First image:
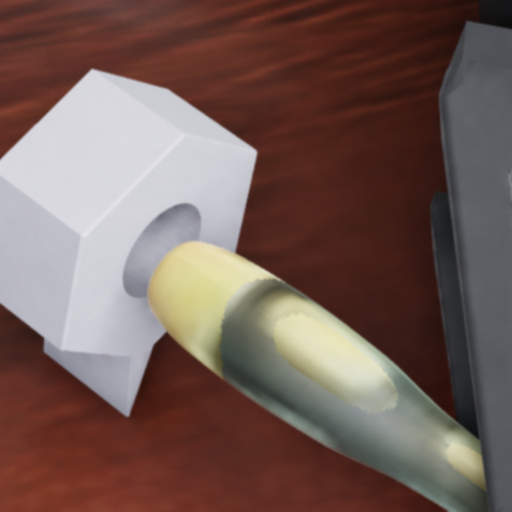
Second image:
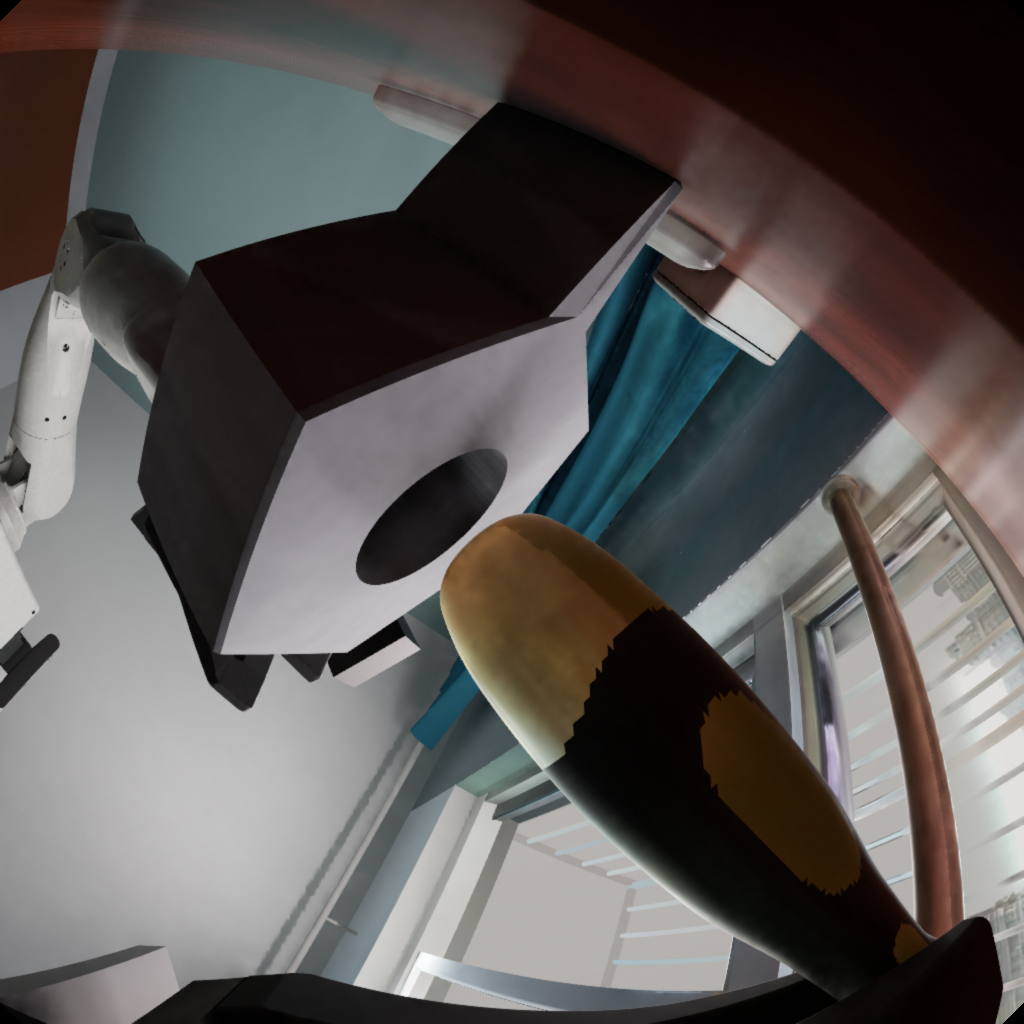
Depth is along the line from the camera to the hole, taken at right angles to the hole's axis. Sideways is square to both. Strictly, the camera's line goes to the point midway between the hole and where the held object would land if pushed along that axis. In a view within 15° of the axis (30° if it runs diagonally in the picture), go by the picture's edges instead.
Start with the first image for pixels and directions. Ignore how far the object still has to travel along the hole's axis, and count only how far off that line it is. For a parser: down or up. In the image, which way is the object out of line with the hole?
down
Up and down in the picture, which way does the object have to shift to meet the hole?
Up
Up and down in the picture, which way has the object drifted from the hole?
Down
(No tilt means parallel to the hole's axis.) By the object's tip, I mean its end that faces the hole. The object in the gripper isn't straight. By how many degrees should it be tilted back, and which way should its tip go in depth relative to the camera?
6°, tip away from the camera
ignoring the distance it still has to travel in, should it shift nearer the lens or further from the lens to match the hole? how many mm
further from the lens, 3 mm
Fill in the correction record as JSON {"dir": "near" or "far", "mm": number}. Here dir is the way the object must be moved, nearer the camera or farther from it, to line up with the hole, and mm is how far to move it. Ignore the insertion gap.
{"dir": "far", "mm": 3}
